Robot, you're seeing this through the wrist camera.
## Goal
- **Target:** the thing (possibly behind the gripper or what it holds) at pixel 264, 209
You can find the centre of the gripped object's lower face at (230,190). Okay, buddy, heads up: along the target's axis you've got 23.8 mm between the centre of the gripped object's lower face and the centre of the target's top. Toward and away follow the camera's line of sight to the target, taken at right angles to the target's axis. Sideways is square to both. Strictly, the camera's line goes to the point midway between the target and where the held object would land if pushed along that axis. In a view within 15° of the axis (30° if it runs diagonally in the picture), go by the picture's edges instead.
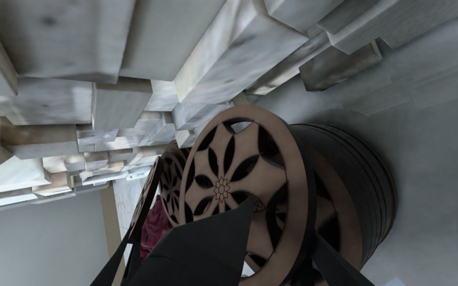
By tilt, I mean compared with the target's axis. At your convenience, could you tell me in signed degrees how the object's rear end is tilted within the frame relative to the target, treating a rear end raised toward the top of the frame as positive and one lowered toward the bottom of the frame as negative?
+16°

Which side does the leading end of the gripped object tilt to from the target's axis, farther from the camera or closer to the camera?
farther

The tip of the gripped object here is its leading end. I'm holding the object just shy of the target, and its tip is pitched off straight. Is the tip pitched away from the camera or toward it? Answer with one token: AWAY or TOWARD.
AWAY

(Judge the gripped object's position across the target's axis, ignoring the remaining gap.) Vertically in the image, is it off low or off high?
High

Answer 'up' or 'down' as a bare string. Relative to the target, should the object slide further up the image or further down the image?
down

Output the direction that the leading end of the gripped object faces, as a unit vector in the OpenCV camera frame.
[0.75, 0.23, 0.62]

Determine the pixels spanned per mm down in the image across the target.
1.3

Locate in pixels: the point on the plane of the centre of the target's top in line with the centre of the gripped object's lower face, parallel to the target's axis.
(251,183)

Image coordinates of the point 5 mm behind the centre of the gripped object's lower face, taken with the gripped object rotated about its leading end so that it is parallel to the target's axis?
(226,191)

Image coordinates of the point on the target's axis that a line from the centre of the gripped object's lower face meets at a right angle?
(244,219)
